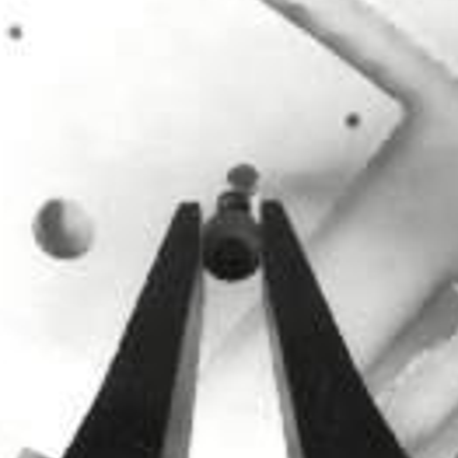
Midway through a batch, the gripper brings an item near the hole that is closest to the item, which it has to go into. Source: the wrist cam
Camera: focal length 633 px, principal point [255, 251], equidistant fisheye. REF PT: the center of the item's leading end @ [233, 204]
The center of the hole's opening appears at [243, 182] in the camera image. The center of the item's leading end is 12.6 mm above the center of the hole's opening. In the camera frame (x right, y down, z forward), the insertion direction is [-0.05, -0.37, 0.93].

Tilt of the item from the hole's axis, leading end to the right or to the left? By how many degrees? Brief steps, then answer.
Leading end at [233, 204]
20 mm back along its center line: [232, 237]
If it were straight, that would be at [234, 233]
The difference has a component of 2.9 px to the left
At about 4.85 px/mm, that's 2.9 / 4.85 = 0.6 mm
Its tail end leans asin(0.6 / 20) = 2° that way, so its leading end points to the right
Final answer: right, 2°
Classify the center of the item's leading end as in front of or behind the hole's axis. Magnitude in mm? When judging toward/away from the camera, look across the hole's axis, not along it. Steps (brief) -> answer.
Leading end at [233, 204], hole at [243, 182]
Gap along the axis ≈ 12.6 mm
Pushed straight in, it lands at [232, 189]
Its miss has a component of 6.5 px away from the viewer
Scale that way ≈ 3.78 px/mm
Offset = 6.5 / 3.78 = 1.7 mm
Final answer: behind, 1.7 mm
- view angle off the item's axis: 20°
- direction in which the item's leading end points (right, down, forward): [-0.02, -0.41, 0.91]
